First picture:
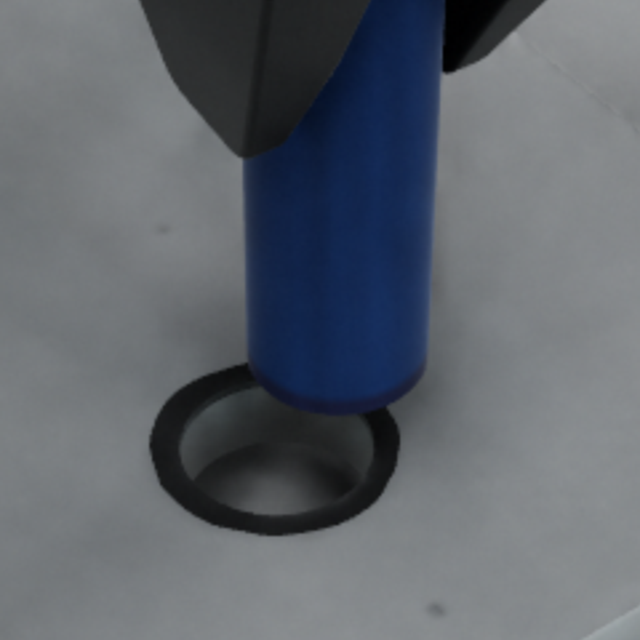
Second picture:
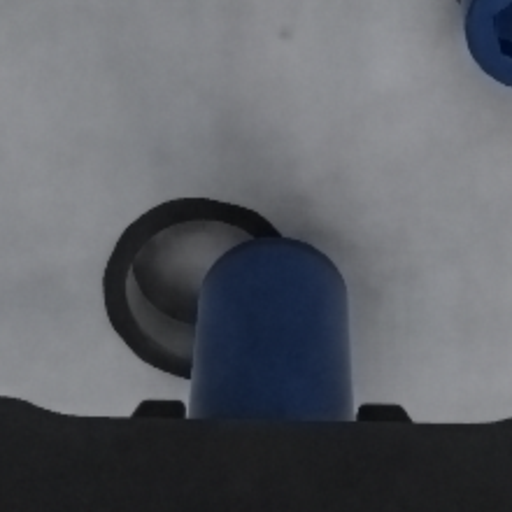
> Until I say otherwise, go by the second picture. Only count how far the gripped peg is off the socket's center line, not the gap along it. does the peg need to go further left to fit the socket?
yes
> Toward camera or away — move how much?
2 mm away from the camera.
